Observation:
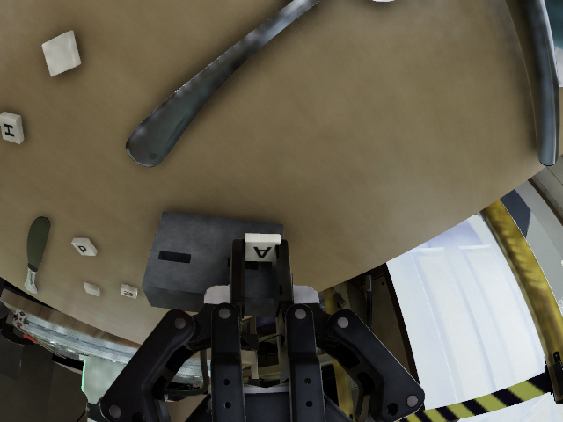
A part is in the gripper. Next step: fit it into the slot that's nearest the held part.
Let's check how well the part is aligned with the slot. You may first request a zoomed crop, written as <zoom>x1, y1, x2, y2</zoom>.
<zoom>210, 190, 340, 320</zoom>
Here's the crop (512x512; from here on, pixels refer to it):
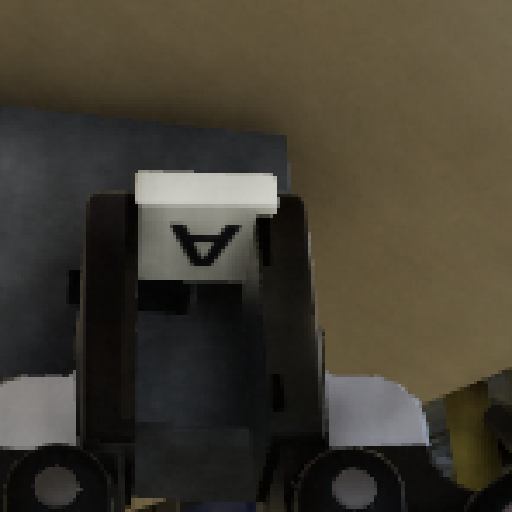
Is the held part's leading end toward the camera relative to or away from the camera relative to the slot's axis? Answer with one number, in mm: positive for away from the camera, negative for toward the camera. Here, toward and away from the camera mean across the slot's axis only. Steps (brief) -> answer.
Leading end at (199, 266), slot at (131, 292)
Gap along the axis ≈ 7.1 mm
Pushed straight in, it lands at (191, 292)
Its miss has a component of 15.0 px away from the camera
Scale that way ≈ 5.53 px/mm
Offset = 15.0 / 5.53 = 2.7 mm
Final answer: 2.7
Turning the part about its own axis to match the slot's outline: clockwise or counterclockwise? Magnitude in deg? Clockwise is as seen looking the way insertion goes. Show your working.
Across its leading end, its midline runs from (135, 265) to (263, 267)
Matched to the slot, that would run from (135, 265) to (263, 267)
So it's rolled about 0°
Final answer: 0 deg
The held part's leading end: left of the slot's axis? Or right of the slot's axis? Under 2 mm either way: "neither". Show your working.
Leading end at (199, 266), slot at (131, 292)
Gap along the axis ≈ 7.1 mm
Pushed straight in, it lands at (191, 292)
Its miss has a component of 58.4 px right
Scale that way ≈ 6.66 px/mm
Offset = 58.4 / 6.66 = 8.8 mm
Final answer: right
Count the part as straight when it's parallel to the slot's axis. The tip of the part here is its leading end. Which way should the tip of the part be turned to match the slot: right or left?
Left
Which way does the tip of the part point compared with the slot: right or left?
Right
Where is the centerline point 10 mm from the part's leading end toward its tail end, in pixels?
(203, 226)
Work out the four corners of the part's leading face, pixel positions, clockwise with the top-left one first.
(135, 249), (262, 252), (264, 284), (134, 281)
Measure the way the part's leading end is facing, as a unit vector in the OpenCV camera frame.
[-0.11, 0.70, 0.71]
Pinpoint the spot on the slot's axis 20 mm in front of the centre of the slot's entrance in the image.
(148, 213)
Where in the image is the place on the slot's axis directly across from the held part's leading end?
(137, 266)
